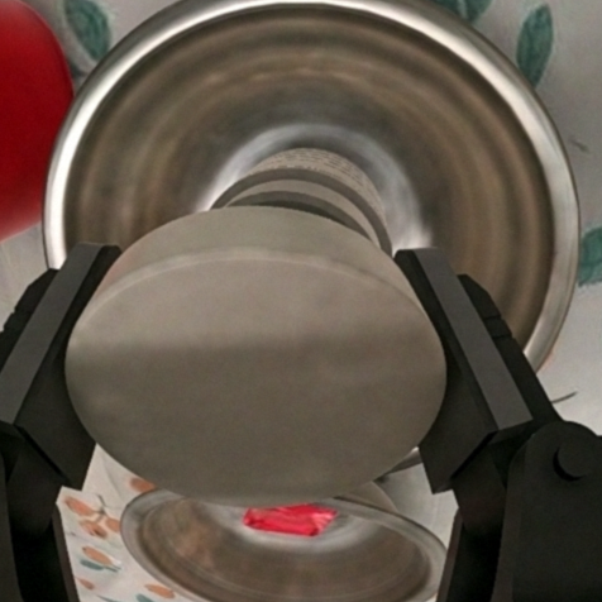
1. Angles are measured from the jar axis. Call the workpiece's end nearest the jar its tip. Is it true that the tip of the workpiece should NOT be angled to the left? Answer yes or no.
yes

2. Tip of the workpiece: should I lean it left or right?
Right.

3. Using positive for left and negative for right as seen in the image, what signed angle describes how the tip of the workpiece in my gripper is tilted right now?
13°

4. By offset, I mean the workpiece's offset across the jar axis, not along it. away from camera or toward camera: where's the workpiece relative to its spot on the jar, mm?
toward camera, 1.9 mm

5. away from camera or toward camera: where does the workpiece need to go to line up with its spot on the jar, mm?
away from camera, 1.9 mm

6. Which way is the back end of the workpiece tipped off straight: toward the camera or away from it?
The back end is tipped away from the camera.

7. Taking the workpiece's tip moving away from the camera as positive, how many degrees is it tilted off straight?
-3°
